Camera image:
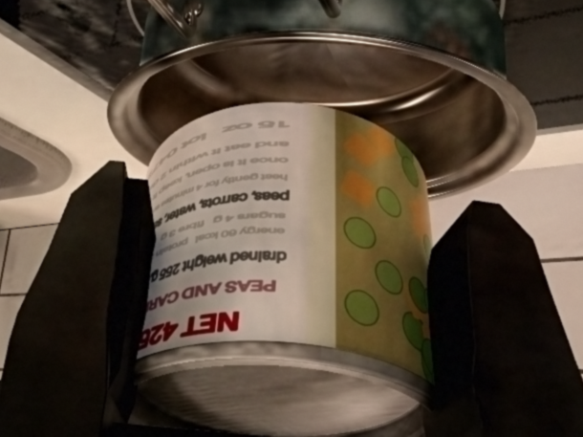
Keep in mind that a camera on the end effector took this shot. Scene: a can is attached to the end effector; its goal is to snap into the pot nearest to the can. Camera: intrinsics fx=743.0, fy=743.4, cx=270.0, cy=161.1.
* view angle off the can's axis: 53°
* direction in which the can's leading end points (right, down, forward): [0.05, -0.77, 0.63]
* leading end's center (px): (285, 198)
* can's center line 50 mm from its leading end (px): (274, 408)
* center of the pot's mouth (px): (316, 145)
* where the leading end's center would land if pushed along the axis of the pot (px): (288, 144)
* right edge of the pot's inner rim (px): (513, 155)
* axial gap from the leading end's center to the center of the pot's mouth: 13.8 mm

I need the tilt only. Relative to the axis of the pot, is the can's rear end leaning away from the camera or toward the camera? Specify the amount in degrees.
toward, 17°

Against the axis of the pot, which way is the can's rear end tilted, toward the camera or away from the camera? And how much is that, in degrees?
toward, 17°
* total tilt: 18°
